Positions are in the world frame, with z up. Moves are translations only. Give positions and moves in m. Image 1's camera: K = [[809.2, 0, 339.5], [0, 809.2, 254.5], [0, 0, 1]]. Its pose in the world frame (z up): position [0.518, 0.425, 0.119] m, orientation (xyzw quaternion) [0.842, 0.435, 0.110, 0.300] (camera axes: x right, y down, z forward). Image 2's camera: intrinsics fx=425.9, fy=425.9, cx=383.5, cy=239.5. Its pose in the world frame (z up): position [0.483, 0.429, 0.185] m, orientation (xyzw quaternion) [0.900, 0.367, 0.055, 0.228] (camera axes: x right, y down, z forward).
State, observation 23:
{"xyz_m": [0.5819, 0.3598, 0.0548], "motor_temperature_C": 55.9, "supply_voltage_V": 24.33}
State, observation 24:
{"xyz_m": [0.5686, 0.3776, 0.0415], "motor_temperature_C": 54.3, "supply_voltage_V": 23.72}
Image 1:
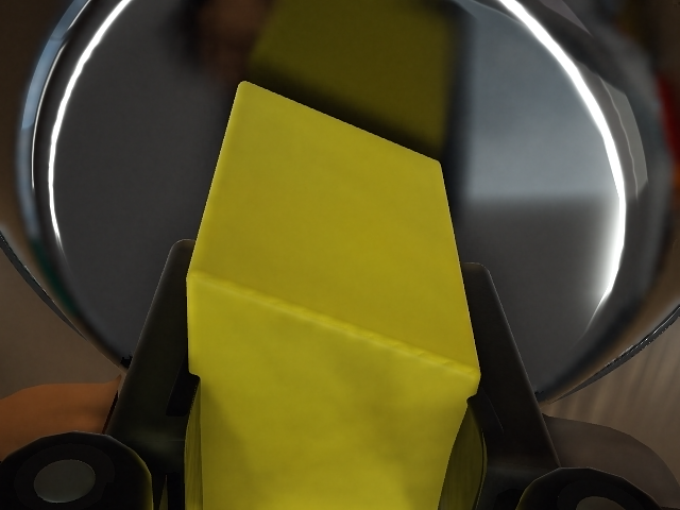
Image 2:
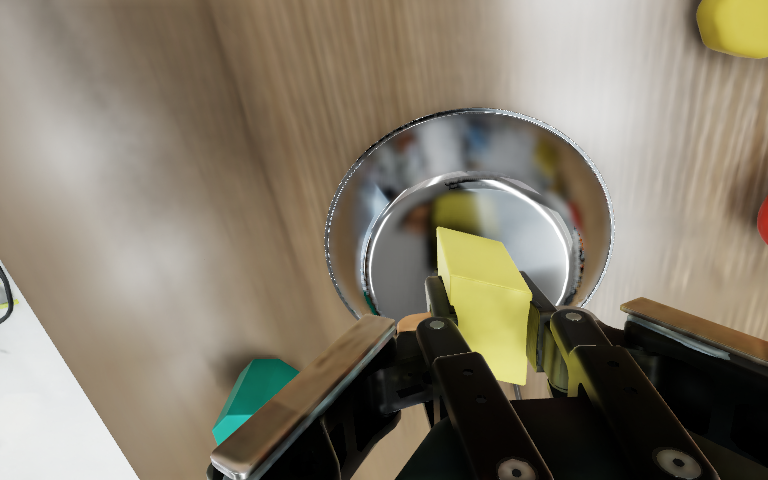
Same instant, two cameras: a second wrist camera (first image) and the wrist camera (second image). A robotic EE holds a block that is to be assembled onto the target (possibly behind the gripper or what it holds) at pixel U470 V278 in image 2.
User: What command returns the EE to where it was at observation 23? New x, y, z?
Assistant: [0.5819, 0.3598, 0.0548]
